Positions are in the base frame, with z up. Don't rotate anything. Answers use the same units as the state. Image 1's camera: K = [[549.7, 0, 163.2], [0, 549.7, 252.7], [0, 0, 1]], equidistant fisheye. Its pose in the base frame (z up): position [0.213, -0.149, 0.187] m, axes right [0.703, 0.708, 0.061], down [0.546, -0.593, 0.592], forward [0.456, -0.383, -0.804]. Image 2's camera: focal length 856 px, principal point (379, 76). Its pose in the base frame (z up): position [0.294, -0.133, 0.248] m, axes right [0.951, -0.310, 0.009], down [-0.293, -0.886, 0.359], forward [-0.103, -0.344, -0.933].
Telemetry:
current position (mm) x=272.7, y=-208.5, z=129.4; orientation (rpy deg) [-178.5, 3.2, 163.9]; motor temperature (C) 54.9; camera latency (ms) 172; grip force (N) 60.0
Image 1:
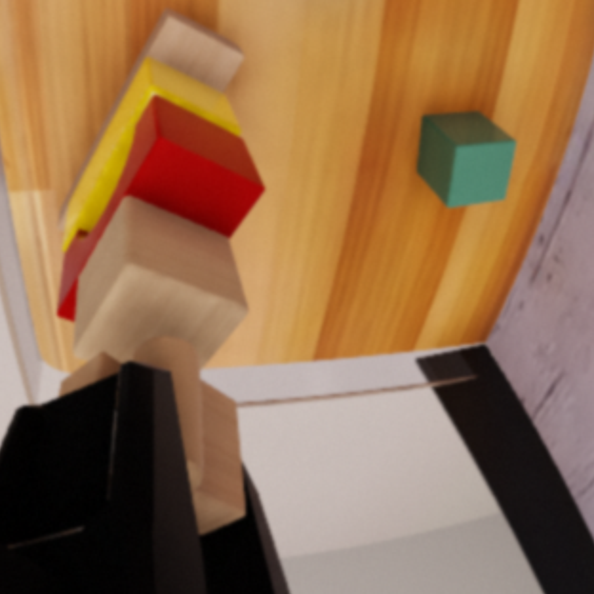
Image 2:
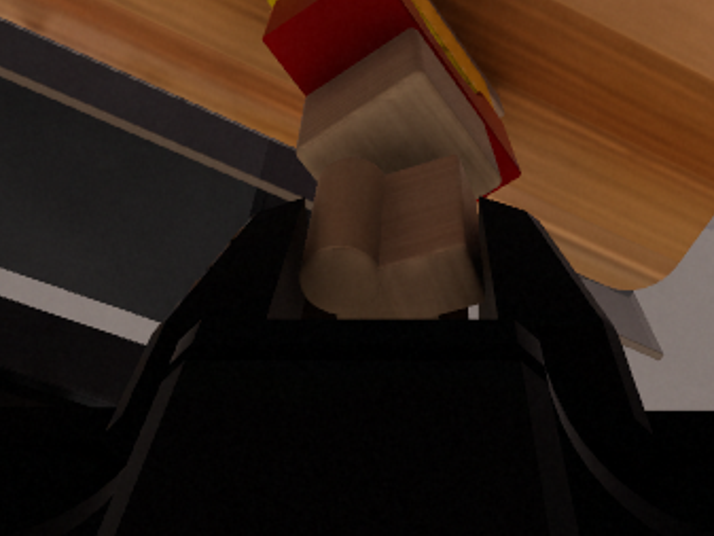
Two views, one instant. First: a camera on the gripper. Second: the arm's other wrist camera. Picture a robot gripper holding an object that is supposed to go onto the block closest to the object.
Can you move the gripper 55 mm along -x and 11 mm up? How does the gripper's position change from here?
x=-55.0, y=0.0, z=11.0
